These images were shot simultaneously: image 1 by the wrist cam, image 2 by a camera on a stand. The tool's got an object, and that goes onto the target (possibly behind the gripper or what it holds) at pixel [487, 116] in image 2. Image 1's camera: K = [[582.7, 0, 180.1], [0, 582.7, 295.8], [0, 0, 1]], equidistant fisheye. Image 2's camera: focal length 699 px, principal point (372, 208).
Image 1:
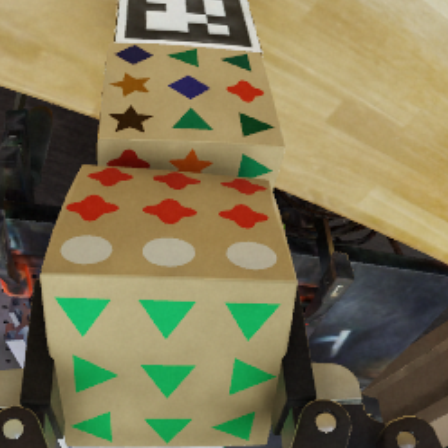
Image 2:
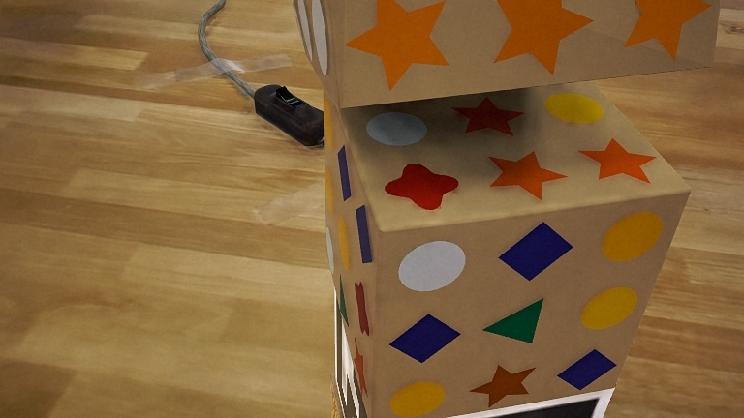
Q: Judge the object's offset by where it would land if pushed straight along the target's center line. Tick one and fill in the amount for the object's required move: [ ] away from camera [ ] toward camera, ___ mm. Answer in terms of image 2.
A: Away from camera, 6 mm
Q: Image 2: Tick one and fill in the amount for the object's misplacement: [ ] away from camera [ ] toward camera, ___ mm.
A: Toward camera, 6 mm
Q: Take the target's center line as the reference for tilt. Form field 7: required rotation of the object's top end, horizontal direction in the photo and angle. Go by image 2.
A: Right, 9°
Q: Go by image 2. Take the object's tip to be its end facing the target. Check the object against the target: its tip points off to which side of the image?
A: Right
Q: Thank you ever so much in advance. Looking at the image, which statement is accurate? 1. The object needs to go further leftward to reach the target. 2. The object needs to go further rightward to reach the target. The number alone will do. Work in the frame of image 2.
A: 2
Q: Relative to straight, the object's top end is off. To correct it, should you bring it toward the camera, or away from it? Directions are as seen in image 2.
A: toward
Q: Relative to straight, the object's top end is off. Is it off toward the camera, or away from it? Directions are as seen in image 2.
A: away
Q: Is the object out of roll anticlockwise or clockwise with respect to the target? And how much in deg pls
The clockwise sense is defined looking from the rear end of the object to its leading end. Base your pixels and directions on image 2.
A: Clockwise, 1°
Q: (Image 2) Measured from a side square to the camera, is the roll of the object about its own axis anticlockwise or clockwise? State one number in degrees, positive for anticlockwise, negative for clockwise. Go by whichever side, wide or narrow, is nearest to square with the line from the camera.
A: 19
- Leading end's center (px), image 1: (165, 251)
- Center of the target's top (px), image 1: (183, 209)
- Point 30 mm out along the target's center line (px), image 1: (187, 282)
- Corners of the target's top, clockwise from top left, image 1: (96, 139), (287, 149), (252, 265), (98, 260)
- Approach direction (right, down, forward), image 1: [-0.04, -0.82, 0.57]
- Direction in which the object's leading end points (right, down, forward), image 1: [-0.04, -0.59, 0.81]
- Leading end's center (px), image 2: (474, 60)
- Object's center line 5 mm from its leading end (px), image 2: (473, 31)
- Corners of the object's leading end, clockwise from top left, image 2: (299, 54), (556, 28), (723, 68), (339, 112)
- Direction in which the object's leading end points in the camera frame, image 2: [0.07, 0.93, 0.36]
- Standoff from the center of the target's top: 15 mm
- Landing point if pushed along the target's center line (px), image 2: (465, 130)
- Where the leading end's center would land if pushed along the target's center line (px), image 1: (165, 216)
